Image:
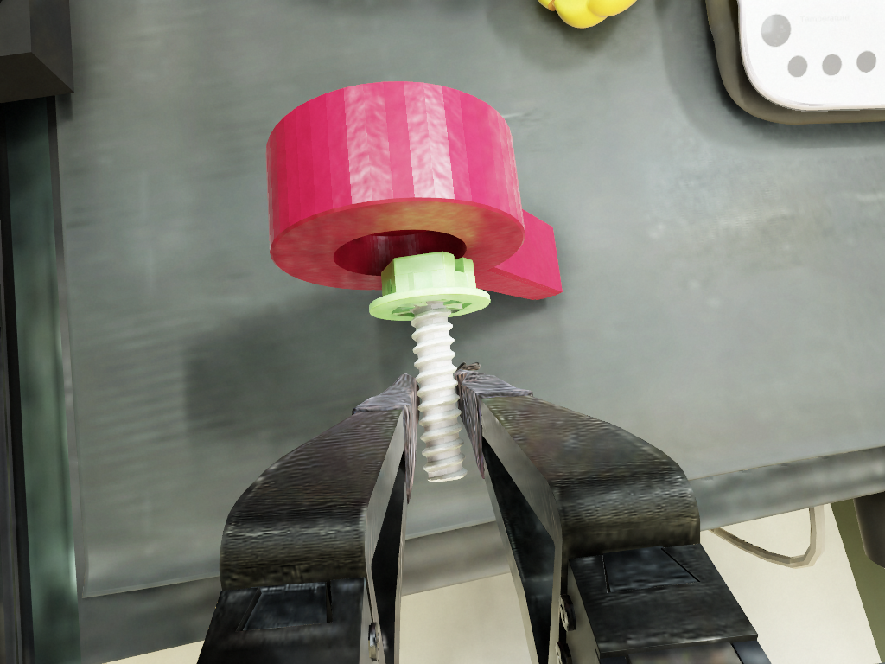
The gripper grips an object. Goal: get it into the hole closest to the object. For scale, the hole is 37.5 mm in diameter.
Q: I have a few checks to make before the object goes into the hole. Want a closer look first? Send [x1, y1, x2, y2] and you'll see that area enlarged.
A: [230, 200, 590, 560]
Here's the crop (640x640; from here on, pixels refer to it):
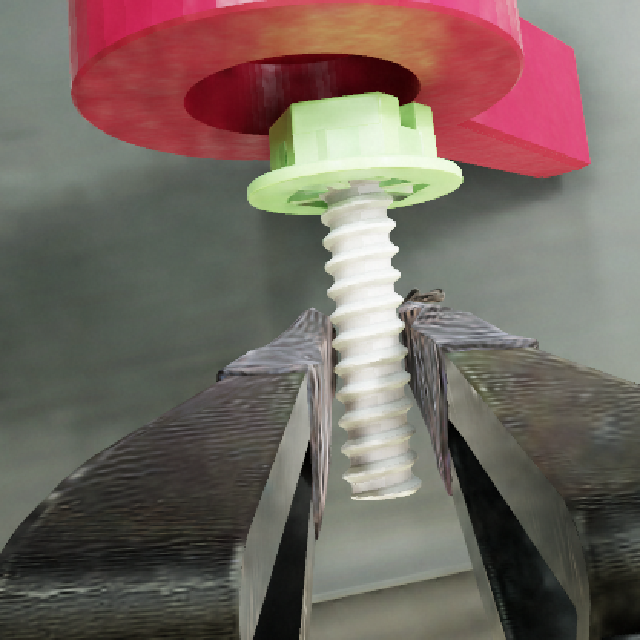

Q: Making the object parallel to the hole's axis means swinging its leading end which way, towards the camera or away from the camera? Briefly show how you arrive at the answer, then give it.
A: If it were straight, the object would be seen about 72° from end-on
It's seen about 74° from end-on
Its tail end leans 74 - 72 = 2° away from the camera, so its leading end points towards the camera
Final answer: away

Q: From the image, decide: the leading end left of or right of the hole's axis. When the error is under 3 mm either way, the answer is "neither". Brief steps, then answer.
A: Leading end at (348, 117), hole at (303, 99)
Gap along the axis ≈ 2.7 mm
Pushed straight in, it lands at (347, 101)
Its miss has a component of 43.1 px right
Scale that way ≈ 6.21 px/mm
Offset = 43.1 / 6.21 = 6.9 mm
Final answer: right

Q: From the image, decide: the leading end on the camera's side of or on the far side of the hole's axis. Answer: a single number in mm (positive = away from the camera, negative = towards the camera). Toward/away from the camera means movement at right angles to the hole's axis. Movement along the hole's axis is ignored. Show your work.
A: Leading end at (348, 117), hole at (303, 99)
Gap along the axis ≈ 2.7 mm
Pushed straight in, it lands at (347, 101)
Its miss has a component of 5.7 px away from the camera
Scale that way ≈ 2.07 px/mm
Offset = 5.7 / 2.07 = 2.8 mm
Final answer: 2.8

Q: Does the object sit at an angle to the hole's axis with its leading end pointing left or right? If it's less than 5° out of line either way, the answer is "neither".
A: neither
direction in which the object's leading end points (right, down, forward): [-0.09, -0.98, 0.15]
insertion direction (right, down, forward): [-0.10, -0.98, 0.18]
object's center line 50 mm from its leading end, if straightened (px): (379, 430)
